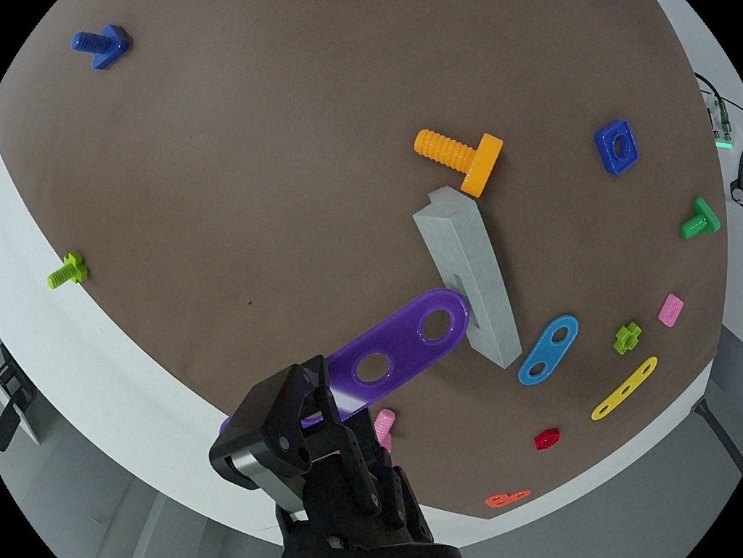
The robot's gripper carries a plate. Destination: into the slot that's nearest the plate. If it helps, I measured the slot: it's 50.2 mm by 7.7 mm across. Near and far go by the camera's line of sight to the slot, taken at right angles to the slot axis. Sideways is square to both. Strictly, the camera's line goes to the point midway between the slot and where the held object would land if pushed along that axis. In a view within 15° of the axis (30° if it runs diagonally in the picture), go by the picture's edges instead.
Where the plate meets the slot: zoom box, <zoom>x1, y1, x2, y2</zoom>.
<zoom>310, 230, 520, 440</zoom>
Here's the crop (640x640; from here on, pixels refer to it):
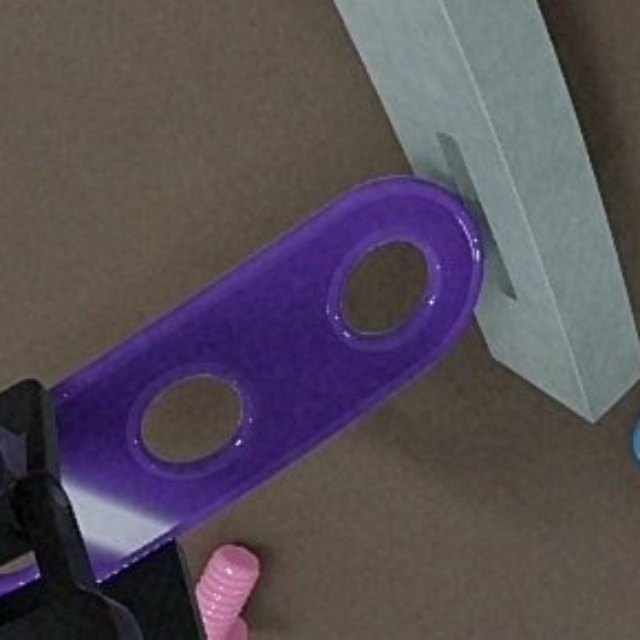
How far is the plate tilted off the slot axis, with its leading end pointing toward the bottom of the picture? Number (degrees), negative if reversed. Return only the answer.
3
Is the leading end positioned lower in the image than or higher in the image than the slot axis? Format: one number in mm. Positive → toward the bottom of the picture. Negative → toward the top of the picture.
-0.2
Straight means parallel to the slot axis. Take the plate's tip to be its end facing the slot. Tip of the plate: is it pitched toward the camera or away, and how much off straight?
Toward, 4°
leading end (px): (475, 223)
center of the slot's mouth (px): (479, 220)
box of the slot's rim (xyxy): [433, 129, 519, 303]
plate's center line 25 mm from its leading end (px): (389, 285)
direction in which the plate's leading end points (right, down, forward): [0.84, -0.54, 0.10]
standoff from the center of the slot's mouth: 1.0 mm
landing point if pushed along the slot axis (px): (478, 220)
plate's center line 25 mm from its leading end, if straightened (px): (394, 289)
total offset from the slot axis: 0.4 mm
